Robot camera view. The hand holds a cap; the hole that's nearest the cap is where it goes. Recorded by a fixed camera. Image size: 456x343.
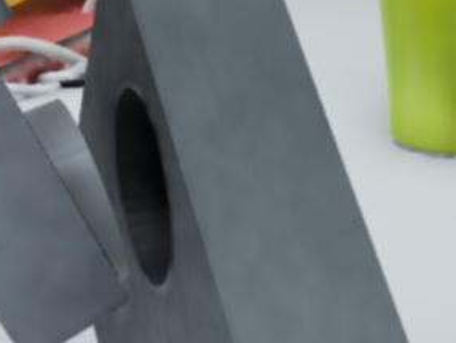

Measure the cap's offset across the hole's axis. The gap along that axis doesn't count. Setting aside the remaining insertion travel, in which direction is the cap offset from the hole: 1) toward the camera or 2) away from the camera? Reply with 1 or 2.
2
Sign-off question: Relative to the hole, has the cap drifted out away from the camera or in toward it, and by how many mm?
Out away from the camera, 3 mm
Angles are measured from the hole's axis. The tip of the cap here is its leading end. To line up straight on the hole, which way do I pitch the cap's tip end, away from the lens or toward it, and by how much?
Away from the lens, 4°
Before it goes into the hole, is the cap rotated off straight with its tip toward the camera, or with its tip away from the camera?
It's rotated with its tip toward the camera.
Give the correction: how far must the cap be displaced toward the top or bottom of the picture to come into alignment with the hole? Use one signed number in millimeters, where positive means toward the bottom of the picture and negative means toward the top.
+1 mm
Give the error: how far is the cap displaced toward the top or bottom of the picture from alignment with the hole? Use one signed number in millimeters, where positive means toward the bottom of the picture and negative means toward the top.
-1 mm
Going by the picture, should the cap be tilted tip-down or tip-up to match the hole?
tip-down
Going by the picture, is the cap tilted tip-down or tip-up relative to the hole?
tip-up
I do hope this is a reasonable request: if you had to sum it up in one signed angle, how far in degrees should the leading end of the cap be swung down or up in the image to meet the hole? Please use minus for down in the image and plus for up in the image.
-12°
